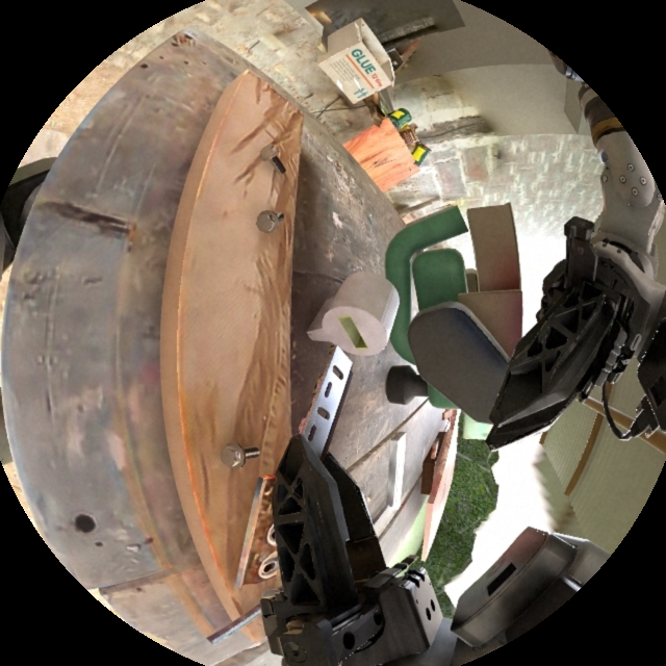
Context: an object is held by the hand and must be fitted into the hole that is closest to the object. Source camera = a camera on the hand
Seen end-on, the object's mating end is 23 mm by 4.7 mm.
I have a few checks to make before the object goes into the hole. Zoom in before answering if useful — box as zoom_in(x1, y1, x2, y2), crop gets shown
zoom_in(230, 280, 430, 480)
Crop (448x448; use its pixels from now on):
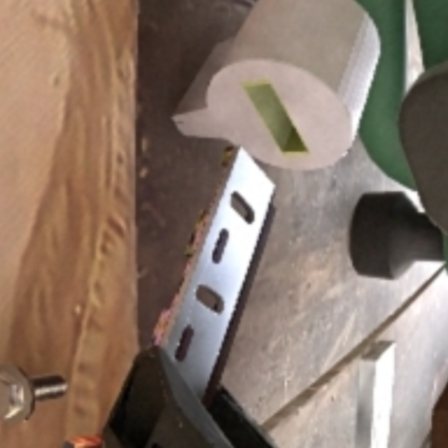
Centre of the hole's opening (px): [277, 120]
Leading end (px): [254, 171]
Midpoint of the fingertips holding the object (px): [180, 371]
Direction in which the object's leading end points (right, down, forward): [0.31, -0.78, 0.54]
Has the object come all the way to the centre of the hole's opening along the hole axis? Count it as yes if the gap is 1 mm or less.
No
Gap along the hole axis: 20 mm
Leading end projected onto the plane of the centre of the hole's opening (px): [278, 119]
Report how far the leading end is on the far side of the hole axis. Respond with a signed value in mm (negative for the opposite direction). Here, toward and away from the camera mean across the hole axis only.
0
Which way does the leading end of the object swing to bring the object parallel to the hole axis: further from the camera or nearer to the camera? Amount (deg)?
4.9° further
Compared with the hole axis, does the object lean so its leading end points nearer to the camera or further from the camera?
Nearer
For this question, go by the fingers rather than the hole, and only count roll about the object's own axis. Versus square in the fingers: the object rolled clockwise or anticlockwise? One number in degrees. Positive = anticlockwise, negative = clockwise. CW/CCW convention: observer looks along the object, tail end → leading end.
1.2
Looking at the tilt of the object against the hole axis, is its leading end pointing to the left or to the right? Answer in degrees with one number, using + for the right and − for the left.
-4.8
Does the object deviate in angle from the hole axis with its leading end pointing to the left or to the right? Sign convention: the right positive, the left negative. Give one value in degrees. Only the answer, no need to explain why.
-4.8
